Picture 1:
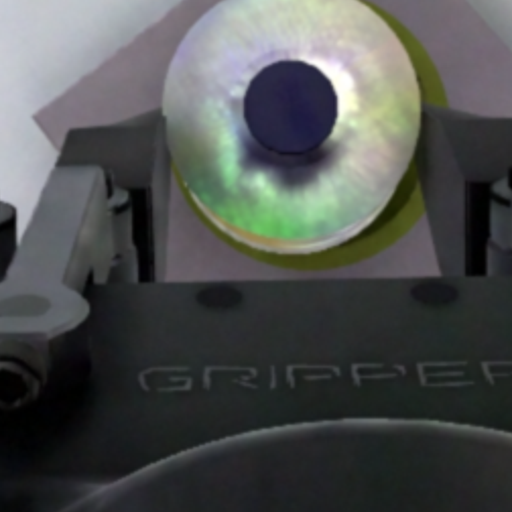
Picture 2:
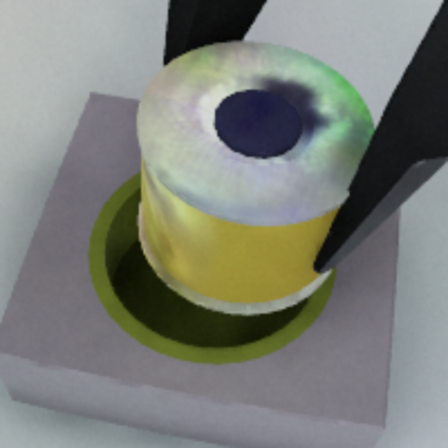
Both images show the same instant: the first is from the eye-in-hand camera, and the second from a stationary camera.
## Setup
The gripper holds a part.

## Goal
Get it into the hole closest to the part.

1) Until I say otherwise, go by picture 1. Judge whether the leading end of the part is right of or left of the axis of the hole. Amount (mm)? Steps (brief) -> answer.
Leading end at (290, 136), hole at (307, 124)
Gap along the axis ≈ 8.5 mm
Pushed straight in, it lands at (289, 145)
Its miss has a component of 17.9 px left
Scale that way ≈ 5.94 px/mm
Offset = 17.9 / 5.94 = 3.0 mm
=> Left, 3.0 mm

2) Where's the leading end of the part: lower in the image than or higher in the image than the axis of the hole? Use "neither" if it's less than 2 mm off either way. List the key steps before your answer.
Leading end at (290, 136), hole at (307, 124)
Gap along the axis ≈ 8.5 mm
Pushed straight in, it lands at (289, 145)
Its miss has a component of 20.8 px down in the image
Scale that way ≈ 5.91 px/mm
Offset = 20.8 / 5.91 = 3.5 mm
=> Lower

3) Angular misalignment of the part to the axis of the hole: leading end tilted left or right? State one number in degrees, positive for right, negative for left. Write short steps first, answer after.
Leading end at (290, 136)
20 mm back along its center line: (290, 116)
If it were straight, that would be at (291, 113)
The difference has a component of 1.1 px left
At about 6.67 px/mm, that's 1.1 / 6.67 = 0.2 mm
Its rear end leans asin(0.2 / 20) = 1° that way, so its leading end points right
=> 1

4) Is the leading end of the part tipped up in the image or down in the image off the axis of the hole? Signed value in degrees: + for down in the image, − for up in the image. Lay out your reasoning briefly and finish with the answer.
Leading end at (290, 136)
20 mm back along its center line: (290, 116)
If it were straight, that would be at (291, 113)
The difference has a component of 3.1 px down in the image
At about 6.61 px/mm, that's 3.1 / 6.61 = 0.5 mm
Its rear end leans asin(0.5 / 20) = 1° that way, so its leading end points up in the image
=> -1
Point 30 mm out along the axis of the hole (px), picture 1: (311, 87)
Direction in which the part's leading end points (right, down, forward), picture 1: [0.07, 0.31, 0.95]
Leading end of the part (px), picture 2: (240, 225)
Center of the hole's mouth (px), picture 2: (213, 250)
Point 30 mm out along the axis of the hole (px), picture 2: (221, 149)
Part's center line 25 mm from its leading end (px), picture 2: (256, 134)
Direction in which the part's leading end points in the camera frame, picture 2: [-0.14, 0.60, 0.79]
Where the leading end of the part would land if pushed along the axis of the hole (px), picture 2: (237, 250)

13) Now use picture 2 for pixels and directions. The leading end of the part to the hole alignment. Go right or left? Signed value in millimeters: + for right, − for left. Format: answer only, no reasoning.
-4.6

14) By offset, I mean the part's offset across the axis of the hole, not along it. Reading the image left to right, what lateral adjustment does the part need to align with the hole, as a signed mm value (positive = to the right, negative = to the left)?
-4.6 mm

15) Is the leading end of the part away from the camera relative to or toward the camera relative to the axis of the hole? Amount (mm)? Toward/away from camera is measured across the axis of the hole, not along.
Away, 0.5 mm

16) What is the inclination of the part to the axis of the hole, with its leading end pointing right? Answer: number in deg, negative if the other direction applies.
-1
